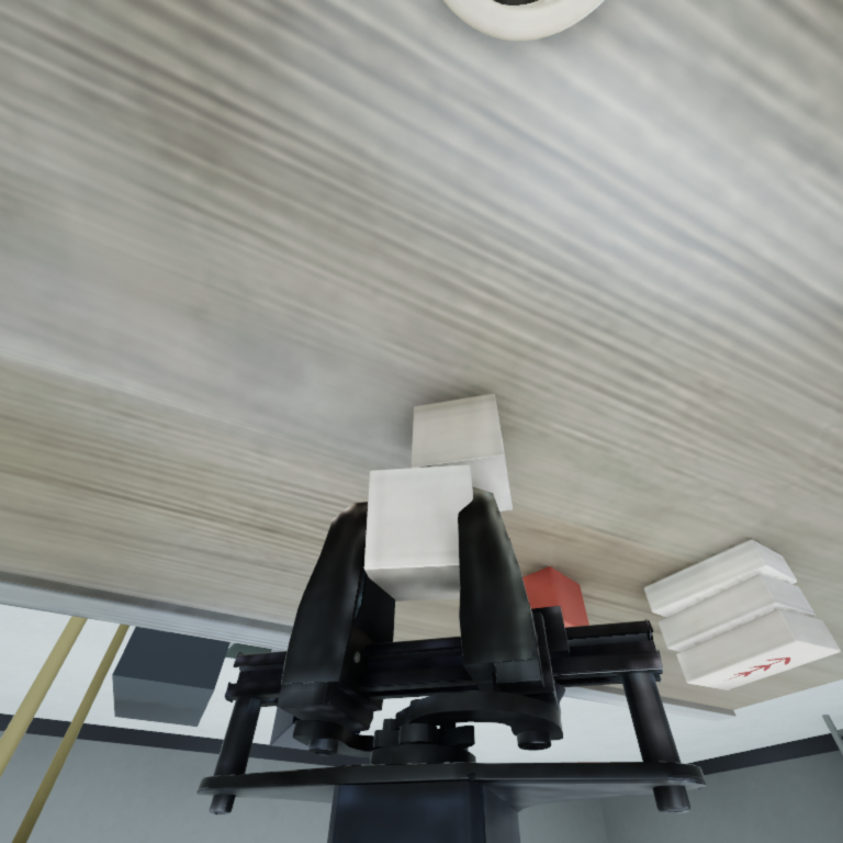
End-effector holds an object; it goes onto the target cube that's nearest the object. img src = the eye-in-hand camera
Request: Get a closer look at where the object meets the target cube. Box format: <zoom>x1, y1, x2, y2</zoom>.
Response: <zoom>300, 330, 610, 640</zoom>
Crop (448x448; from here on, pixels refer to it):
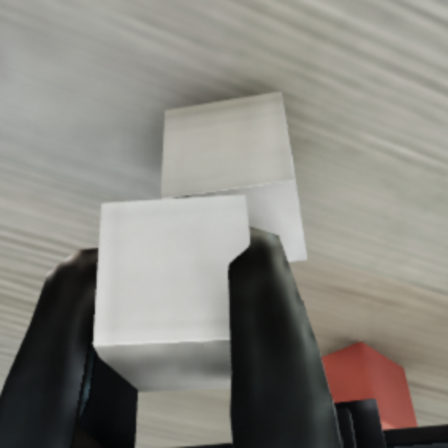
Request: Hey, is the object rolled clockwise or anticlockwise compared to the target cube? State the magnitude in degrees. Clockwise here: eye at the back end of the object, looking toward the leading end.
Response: Clockwise, 8°
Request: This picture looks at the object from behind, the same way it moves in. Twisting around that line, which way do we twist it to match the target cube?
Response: Counterclockwise.
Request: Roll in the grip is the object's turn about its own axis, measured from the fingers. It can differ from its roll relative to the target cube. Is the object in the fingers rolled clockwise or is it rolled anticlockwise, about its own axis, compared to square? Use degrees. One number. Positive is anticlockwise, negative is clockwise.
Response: -12
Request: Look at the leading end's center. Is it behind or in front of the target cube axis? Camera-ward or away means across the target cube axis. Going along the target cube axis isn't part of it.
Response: In front
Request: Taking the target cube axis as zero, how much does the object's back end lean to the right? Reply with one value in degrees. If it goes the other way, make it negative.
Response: 2
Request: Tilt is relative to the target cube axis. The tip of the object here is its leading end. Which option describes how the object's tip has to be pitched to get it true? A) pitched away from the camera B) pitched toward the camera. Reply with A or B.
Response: A
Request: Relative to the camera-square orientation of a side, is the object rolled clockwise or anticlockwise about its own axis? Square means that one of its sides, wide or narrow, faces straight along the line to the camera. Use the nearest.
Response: Anticlockwise
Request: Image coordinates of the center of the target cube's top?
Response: (237, 231)
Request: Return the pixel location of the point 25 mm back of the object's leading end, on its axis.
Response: (181, 350)
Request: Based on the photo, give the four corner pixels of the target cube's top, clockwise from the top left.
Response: (159, 199), (295, 180), (308, 260), (188, 274)
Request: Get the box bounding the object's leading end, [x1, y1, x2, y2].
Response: [101, 193, 245, 265]
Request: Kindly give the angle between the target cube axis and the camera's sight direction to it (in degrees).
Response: 53°
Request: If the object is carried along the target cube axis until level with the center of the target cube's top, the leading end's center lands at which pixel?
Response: (179, 215)
